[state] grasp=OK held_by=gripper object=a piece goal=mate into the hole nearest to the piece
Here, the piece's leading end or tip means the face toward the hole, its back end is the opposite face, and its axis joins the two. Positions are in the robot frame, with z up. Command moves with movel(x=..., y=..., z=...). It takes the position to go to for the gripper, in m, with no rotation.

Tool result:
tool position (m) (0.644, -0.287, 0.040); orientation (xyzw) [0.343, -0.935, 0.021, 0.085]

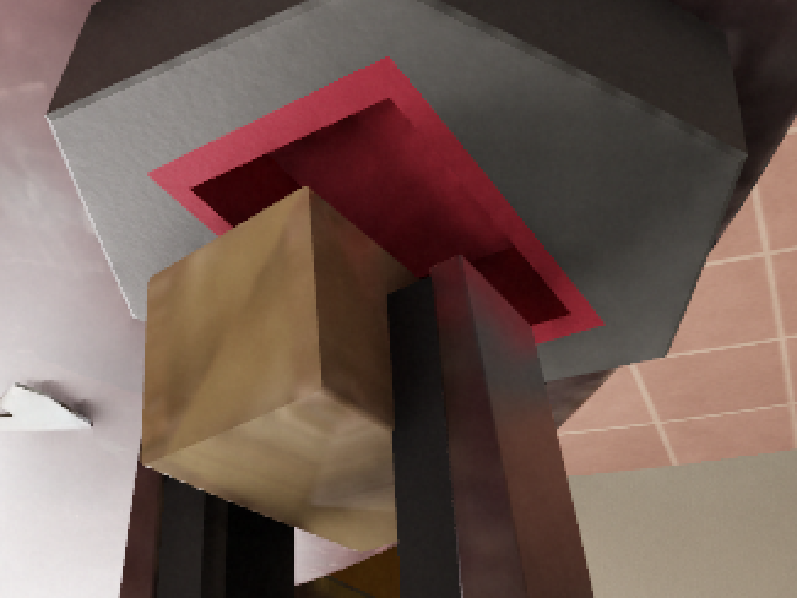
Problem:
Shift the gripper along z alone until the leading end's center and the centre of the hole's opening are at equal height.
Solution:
movel(x=0.644, y=-0.287, z=0.032)
